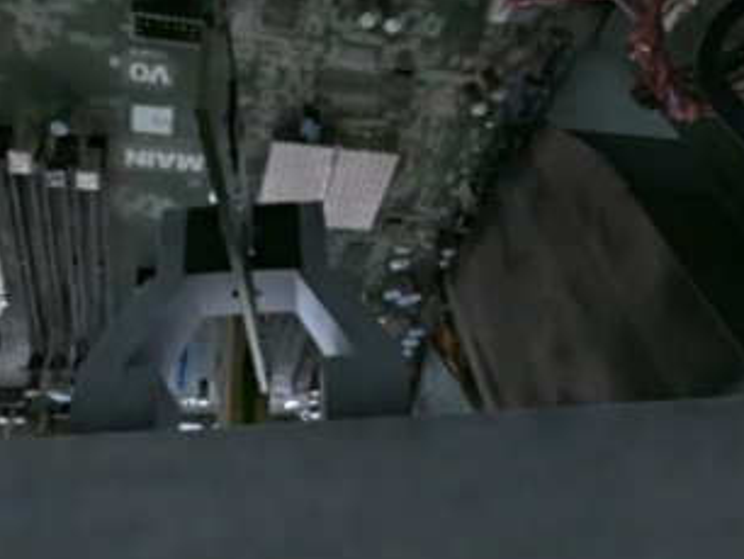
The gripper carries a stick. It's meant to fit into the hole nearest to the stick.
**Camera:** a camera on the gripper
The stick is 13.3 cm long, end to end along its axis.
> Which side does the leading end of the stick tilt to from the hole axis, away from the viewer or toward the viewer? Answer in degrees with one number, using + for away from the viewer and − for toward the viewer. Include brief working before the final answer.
Leading end at [265, 342]
50 mm back along its center line: [253, 277]
If it were straight, that would be at [295, 237]
The difference has a component of 42.8 px toward the viewer
At about 3.04 px/mm, that's 42.8 / 3.04 = 14.1 mm
Its rear end leans asin(14.1 / 50) = 16° that way, so its leading end points away from the viewer
Answer: 16
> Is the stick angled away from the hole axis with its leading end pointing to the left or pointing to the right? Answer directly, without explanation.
right
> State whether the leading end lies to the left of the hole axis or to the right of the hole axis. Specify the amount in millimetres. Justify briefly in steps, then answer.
Leading end at [265, 342], hole at [249, 386]
Gap along the axis ≈ 33.3 mm
Pushed straight in, it lands at [250, 393]
Its miss has a component of 2.9 px to the right
Scale that way ≈ 2.85 px/mm
Offset = 2.9 / 2.85 = 1.0 mm
Answer: right, 1.0 mm
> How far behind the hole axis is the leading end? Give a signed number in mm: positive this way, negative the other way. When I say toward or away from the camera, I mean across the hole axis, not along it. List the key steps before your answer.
Leading end at [265, 342], hole at [249, 386]
Gap along the axis ≈ 33.3 mm
Pushed straight in, it lands at [250, 393]
Its miss has a component of 6.9 px toward the viewer
Scale that way ≈ 2.64 px/mm
Offset = 6.9 / 2.64 = 2.6 mm
Answer: -2.6
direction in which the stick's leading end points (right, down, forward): [0.01, 0.53, 0.85]
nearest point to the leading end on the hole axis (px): [264, 334]
